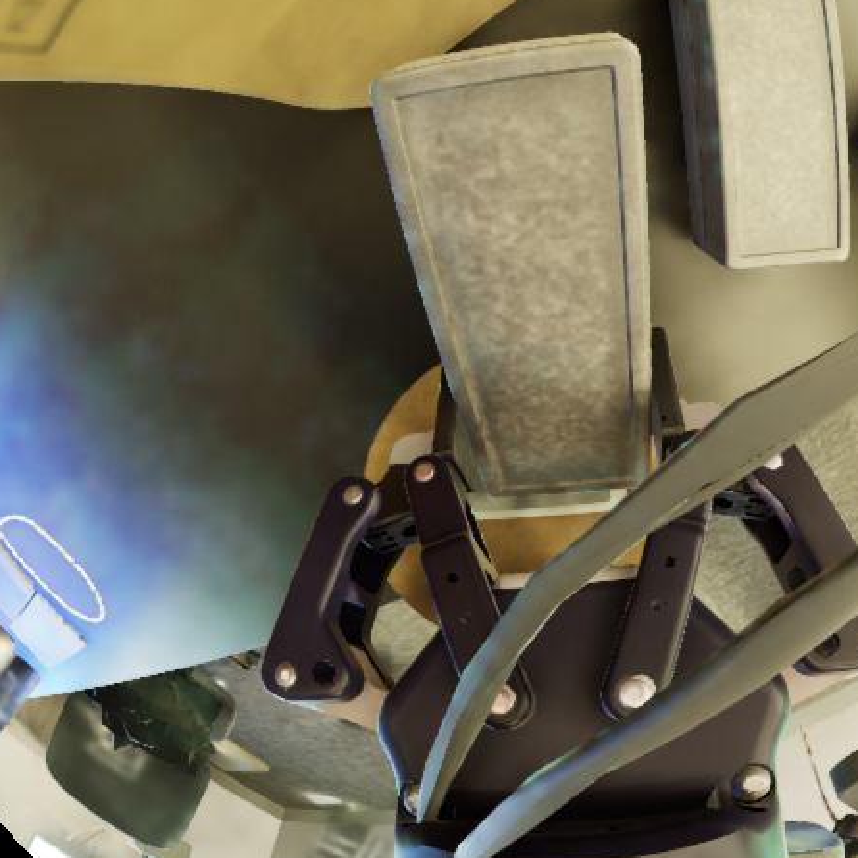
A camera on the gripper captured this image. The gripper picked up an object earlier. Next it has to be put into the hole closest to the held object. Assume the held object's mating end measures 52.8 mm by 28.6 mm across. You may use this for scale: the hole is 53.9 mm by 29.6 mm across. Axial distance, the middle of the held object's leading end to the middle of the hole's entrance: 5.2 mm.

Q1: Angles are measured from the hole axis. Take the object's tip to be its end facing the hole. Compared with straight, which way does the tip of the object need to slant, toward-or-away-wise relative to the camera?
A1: Away from the camera
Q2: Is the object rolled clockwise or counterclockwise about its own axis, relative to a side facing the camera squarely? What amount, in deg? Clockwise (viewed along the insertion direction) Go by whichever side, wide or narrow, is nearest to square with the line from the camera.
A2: 6 degrees clockwise
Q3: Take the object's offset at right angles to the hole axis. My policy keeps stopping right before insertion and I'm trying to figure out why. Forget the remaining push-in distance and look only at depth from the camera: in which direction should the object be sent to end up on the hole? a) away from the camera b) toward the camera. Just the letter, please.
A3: a
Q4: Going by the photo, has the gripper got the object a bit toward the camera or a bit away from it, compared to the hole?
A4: A bit toward the camera, 4 mm.
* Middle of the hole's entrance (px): (528, 469)
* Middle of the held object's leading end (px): (568, 462)
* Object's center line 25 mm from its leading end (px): (559, 409)
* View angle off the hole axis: 27 degrees
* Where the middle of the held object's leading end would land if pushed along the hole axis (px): (569, 469)
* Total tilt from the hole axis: 14 degrees
